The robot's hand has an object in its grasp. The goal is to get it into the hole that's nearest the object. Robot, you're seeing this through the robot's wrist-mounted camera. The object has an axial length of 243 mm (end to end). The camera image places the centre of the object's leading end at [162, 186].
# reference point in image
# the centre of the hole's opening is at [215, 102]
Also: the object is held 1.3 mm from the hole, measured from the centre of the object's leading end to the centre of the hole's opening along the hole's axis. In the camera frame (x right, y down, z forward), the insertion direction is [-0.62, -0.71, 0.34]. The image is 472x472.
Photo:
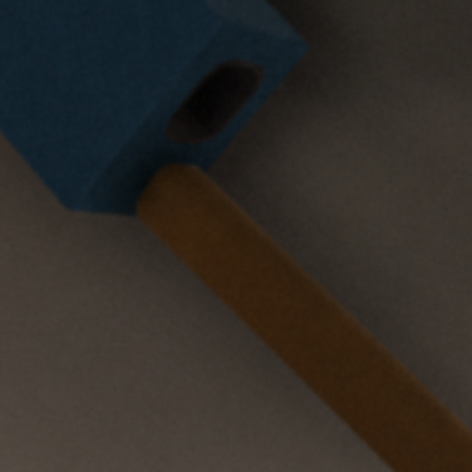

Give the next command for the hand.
Tilt the object's rear end 4 degrees left, pivoting on its leading end. Move the object 9.2 mm right and 3.2 mm toward the camera. Then guide it straight in.
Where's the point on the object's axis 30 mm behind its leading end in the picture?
[377, 396]
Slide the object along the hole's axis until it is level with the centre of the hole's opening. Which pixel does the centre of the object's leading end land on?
[154, 176]
